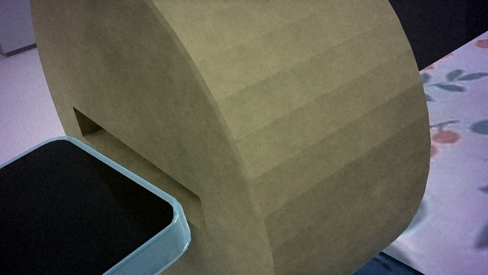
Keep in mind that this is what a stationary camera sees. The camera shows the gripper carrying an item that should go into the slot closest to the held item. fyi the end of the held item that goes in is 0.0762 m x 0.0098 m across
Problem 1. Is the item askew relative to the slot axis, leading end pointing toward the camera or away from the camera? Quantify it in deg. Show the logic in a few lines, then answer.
If it were straight, the item would be seen about 74° from end-on
It's seen about 73° from end-on
Its rear end leans 74 - 73 = 1° toward the camera, so its leading end points away from the camera
So: 1° away

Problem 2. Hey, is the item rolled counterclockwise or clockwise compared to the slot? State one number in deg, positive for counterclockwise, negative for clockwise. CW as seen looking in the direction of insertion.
1

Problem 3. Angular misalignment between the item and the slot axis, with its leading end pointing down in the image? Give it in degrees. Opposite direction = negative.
-6

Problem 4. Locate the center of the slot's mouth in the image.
[129, 161]

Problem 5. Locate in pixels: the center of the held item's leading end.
[123, 175]

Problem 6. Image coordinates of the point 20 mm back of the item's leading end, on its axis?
[64, 213]

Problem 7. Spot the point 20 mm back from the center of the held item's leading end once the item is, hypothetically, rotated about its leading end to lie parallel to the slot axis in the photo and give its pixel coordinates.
[60, 207]

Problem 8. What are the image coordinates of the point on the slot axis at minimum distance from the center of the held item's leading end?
[120, 165]
